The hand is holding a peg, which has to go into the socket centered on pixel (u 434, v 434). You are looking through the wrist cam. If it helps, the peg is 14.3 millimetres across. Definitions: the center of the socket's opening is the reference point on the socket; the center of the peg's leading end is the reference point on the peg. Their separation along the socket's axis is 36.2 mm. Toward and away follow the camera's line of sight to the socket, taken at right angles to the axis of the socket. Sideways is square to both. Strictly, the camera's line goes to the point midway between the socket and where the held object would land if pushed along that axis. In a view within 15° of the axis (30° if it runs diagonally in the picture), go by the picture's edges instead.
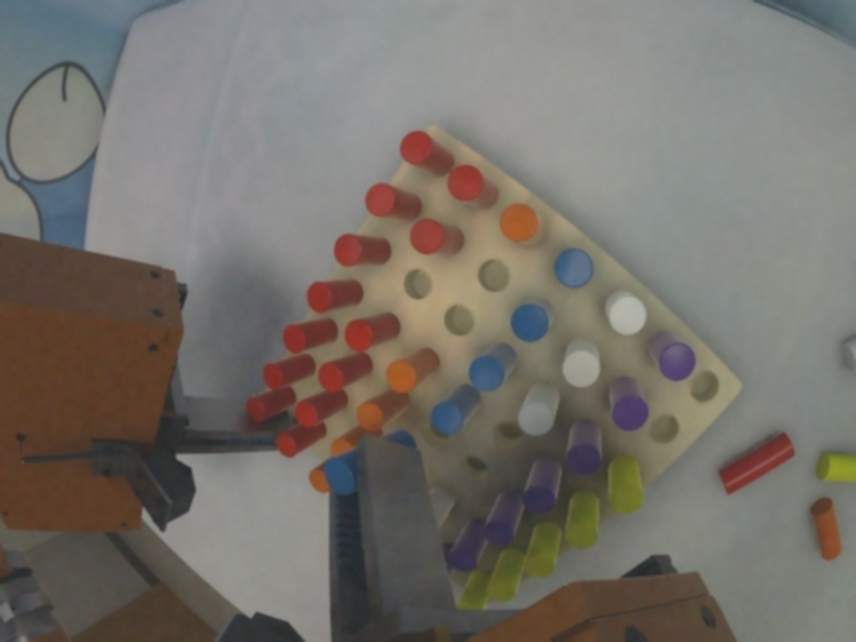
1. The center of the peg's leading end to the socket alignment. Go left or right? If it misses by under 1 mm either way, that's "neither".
right
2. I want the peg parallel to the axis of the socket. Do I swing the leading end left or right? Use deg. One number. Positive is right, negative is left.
-10
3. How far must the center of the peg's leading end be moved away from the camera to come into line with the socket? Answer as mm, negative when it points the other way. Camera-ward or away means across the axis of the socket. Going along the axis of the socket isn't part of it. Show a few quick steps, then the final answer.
Leading end at (403, 445), socket at (434, 434)
Gap along the axis ≈ 36.2 mm
Pushed straight in, it lands at (433, 416)
Its miss has a component of 11.6 px closer to the camera
Scale that way ≈ 1.73 px/mm
Offset = 11.6 / 1.73 = 6.7 mm
Answer: 6.7
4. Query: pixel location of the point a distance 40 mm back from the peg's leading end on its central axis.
(338, 477)
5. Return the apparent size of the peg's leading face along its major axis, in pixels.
34 px
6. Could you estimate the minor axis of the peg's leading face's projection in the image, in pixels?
26 px
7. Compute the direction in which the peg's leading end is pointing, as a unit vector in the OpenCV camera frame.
[0.51, -0.05, 0.86]
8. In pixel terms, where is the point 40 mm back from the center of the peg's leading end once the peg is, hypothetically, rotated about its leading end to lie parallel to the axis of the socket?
(354, 488)
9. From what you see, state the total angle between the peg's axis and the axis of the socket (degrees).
10 deg
